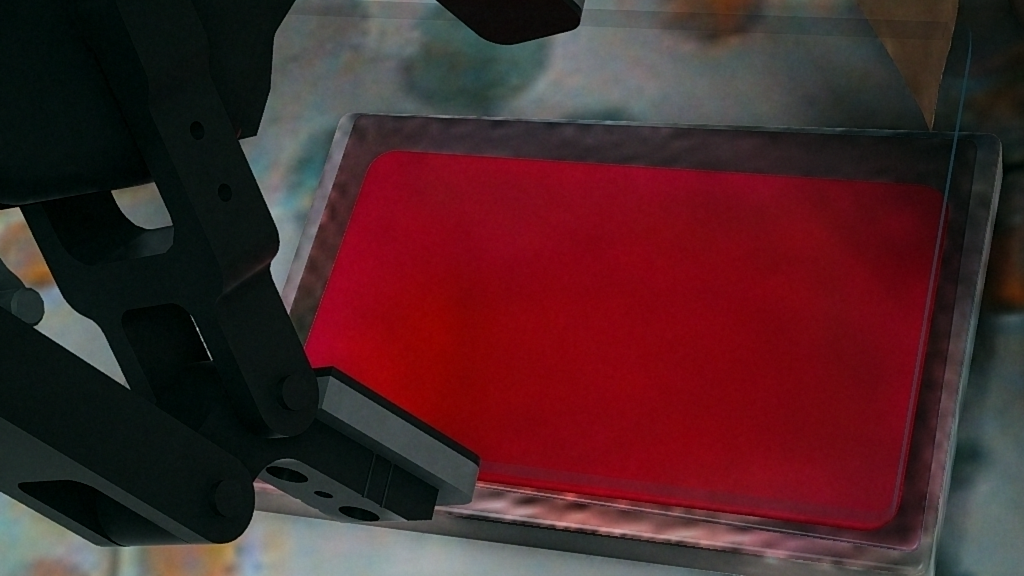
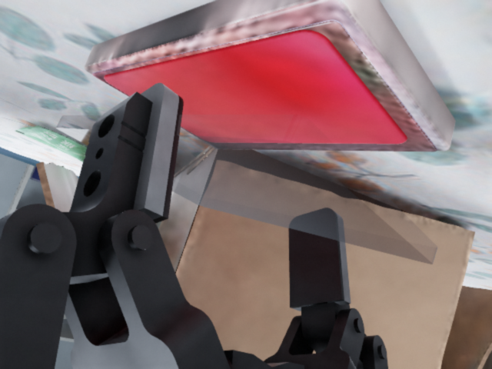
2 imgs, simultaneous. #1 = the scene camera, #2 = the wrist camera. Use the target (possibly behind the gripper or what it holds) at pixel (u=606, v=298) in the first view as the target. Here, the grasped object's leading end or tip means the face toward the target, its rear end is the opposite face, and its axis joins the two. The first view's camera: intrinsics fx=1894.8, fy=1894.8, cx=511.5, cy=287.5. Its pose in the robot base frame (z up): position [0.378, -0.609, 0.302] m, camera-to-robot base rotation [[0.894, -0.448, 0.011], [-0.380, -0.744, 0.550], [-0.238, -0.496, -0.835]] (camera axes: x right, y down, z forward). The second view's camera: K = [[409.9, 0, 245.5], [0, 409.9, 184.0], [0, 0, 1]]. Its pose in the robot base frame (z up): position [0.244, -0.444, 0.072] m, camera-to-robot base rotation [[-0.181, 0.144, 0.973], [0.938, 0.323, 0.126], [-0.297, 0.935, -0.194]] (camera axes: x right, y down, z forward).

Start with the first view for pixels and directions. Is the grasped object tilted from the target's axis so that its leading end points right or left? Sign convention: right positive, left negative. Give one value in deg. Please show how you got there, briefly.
Leading end at (549, 233)
10 mm back along its center line: (537, 205)
If it were straight, that would be at (535, 201)
The difference has a component of 0.5 px right
At about 6.21 px/mm, that's 0.5 / 6.21 = 0.1 mm
Its rear end leans asin(0.1 / 10) = 1° that way, so its leading end points left
So: -1
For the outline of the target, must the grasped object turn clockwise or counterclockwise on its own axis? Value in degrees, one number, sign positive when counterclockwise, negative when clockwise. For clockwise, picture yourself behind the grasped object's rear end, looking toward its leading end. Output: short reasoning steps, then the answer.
Across its leading end, its midline runs from (198, 200) to (941, 271)
Matched to the target, that would run from (200, 194) to (940, 278)
So it's rolled about 1° counterclockwise
So: -1
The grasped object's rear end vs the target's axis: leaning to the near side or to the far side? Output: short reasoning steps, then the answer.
If it were straight, the grasped object would be seen about 34° from end-on
It's seen about 30° from end-on
Its rear end leans 34 - 30 = 4° to the near side, so its leading end points to the far side
So: near side
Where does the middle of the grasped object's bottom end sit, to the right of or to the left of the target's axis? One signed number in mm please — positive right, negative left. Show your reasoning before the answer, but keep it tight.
Leading end at (549, 233), target at (606, 298)
Gap along the axis ≈ 27.1 mm
Pushed straight on, it lands at (582, 313)
Its miss has a component of 27.3 px left
Scale that way ≈ 5.63 px/mm
Offset = 27.3 / 5.63 = 4.8 mm
So: -4.8
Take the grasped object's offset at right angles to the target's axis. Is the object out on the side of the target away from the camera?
No
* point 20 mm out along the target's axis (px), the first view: (583, 240)
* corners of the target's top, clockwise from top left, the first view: (356, 97), (981, 138), (917, 549), (236, 456)
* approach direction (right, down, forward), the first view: [0.24, 0.50, 0.84]
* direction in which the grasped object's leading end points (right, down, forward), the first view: [0.21, 0.43, 0.88]
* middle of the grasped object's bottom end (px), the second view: (228, 175)
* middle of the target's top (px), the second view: (249, 113)
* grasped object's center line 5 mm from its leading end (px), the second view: (223, 188)
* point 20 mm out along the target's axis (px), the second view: (233, 160)
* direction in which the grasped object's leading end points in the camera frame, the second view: [0.37, -0.90, 0.20]
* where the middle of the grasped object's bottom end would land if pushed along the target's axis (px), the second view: (250, 108)
